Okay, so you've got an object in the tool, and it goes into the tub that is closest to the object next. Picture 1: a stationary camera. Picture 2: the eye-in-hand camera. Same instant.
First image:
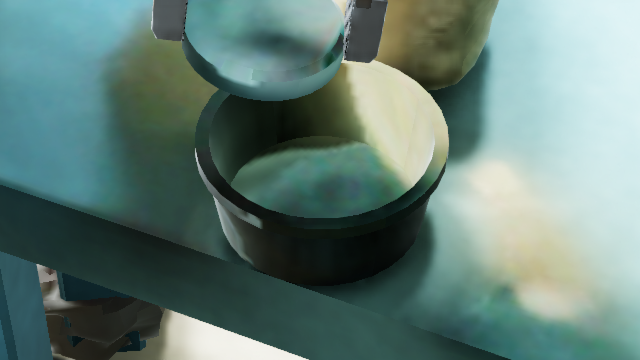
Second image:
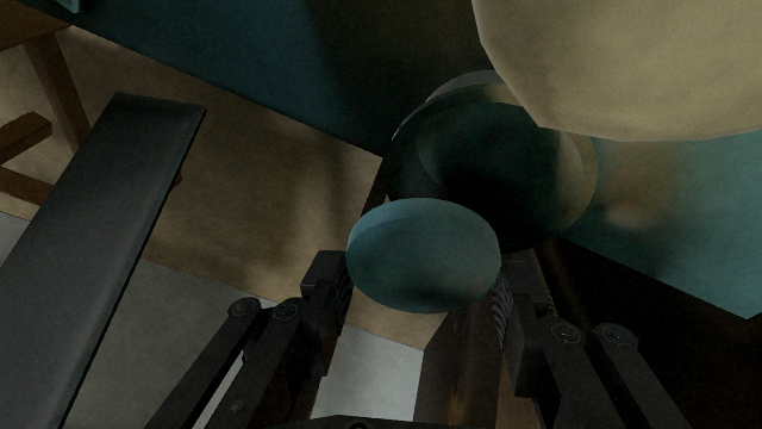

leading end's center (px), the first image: (261, 47)
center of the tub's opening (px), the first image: (321, 136)
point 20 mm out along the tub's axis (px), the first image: (321, 84)
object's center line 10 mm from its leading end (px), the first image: (265, 20)
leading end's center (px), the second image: (421, 247)
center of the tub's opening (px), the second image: (481, 186)
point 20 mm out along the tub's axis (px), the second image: (478, 225)
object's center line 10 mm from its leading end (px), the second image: (420, 274)
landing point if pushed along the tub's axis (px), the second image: (435, 181)
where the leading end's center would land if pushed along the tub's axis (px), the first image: (264, 134)

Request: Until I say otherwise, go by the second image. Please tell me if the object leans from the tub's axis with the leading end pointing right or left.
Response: left

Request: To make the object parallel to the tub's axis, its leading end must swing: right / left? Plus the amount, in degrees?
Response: 7.4 degrees right

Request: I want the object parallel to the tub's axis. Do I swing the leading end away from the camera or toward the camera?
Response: away

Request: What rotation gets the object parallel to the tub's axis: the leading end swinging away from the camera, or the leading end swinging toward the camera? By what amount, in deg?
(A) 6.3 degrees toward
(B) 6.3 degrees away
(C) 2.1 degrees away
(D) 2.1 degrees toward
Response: C

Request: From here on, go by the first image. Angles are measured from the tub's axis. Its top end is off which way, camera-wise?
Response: Toward the camera.

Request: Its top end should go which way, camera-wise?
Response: Away from the camera.

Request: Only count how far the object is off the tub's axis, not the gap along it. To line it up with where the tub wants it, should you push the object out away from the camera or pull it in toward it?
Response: Pull in

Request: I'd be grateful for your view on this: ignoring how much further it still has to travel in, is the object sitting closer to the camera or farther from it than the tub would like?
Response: farther
